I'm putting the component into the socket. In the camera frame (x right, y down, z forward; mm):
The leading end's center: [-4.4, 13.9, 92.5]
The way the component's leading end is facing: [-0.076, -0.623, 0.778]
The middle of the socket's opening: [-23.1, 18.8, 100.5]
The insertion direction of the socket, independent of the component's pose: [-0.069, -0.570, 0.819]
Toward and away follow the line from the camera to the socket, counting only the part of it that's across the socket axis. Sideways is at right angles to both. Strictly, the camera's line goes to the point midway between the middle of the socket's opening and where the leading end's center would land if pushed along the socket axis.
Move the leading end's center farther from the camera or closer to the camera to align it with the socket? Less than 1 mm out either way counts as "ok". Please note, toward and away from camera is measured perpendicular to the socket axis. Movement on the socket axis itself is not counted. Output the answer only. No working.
Farther
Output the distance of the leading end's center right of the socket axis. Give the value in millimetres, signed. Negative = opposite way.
17.2
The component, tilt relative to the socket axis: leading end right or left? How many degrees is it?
Left, 1 deg
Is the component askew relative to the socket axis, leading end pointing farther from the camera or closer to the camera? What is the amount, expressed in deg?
Closer, 4 deg
